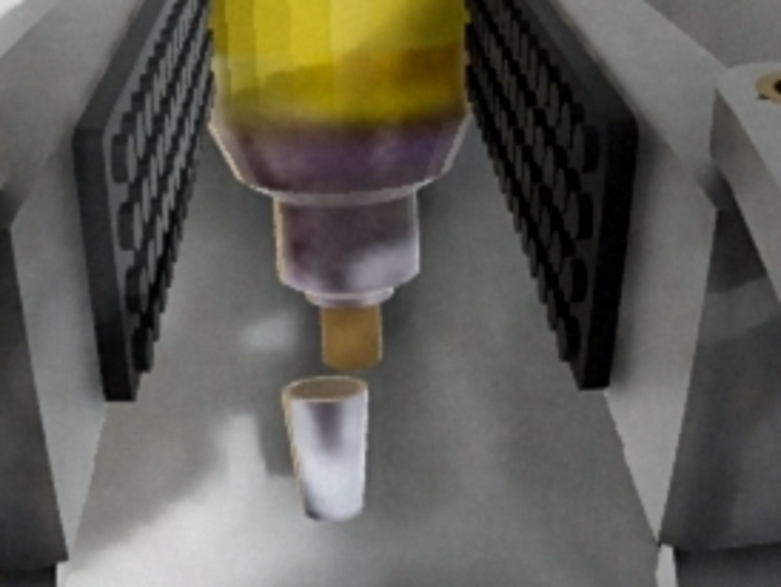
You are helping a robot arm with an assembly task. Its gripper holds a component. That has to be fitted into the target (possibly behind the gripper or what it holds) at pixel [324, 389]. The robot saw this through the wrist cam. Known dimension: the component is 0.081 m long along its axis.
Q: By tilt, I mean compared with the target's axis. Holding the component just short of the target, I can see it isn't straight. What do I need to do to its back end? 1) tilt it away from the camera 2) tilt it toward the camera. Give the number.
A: 1

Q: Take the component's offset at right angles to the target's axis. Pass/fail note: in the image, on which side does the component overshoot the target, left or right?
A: Right

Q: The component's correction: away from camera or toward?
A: Toward the camera.

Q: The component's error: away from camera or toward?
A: Away from the camera.

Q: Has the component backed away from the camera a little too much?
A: Yes
